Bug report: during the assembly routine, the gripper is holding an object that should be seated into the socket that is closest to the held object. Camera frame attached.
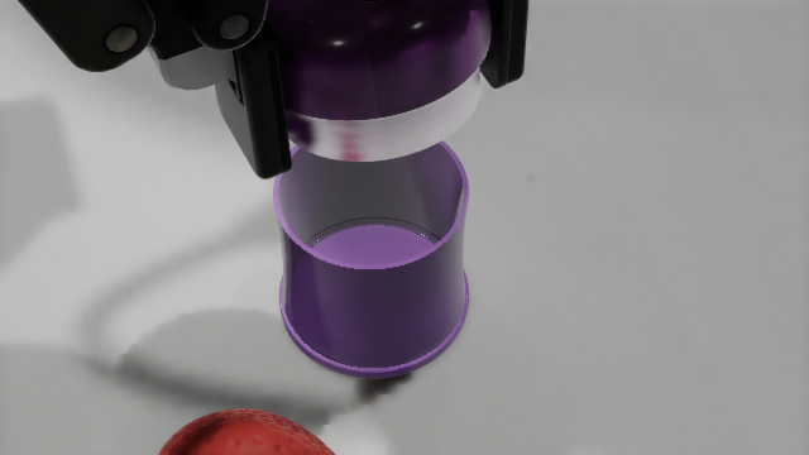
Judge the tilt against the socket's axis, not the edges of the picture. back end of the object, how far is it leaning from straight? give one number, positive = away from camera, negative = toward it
+11°
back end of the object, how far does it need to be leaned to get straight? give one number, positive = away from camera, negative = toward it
-11°
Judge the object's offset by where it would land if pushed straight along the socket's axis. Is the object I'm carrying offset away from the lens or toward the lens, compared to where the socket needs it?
It's offset toward the lens.
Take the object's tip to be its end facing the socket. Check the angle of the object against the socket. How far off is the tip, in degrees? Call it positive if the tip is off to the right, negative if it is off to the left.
+7°
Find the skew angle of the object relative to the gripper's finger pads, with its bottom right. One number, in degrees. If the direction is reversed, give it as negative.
0
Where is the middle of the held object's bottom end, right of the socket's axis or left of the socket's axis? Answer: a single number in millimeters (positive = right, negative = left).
1.9
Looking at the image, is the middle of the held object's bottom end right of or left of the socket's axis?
right
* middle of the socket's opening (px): (371, 190)
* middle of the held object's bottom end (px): (377, 95)
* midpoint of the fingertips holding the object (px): (373, 101)
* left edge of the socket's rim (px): (278, 192)
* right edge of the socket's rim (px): (463, 187)
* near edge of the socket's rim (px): (372, 265)
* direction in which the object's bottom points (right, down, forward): [0.12, 0.74, 0.67]
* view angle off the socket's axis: 39°
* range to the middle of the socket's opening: 30.7 cm
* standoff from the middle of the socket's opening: 42.6 mm
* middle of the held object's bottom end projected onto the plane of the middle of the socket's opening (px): (380, 229)
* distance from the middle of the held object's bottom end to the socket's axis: 11.3 mm
